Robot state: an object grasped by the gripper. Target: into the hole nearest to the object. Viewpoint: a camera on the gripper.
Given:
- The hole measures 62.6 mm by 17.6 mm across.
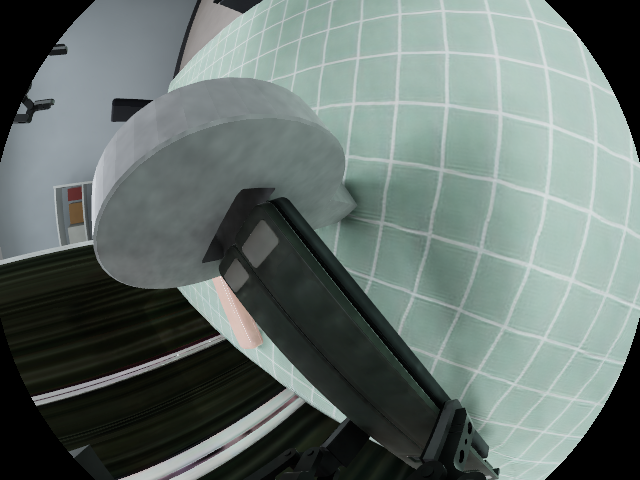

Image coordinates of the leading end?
(243, 236)

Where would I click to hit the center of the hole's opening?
(231, 231)

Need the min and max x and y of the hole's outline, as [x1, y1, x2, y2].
[200, 187, 276, 264]

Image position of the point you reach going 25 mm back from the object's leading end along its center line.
(274, 277)

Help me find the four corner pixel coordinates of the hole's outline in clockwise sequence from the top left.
(241, 187), (276, 187), (226, 258), (200, 264)

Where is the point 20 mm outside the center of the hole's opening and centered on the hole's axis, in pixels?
(247, 267)

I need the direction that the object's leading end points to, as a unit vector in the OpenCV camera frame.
[-0.62, -0.78, 0.07]

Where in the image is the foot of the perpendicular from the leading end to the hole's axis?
(234, 239)

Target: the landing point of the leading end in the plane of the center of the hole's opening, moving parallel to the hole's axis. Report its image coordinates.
(240, 228)

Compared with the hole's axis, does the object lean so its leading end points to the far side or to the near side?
near side

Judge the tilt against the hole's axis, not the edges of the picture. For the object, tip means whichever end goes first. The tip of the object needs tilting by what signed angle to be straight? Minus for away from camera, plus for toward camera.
-6°

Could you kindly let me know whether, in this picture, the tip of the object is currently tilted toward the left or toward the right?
The tip is tilted toward the left.

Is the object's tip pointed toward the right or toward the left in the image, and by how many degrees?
Toward the left, 10°
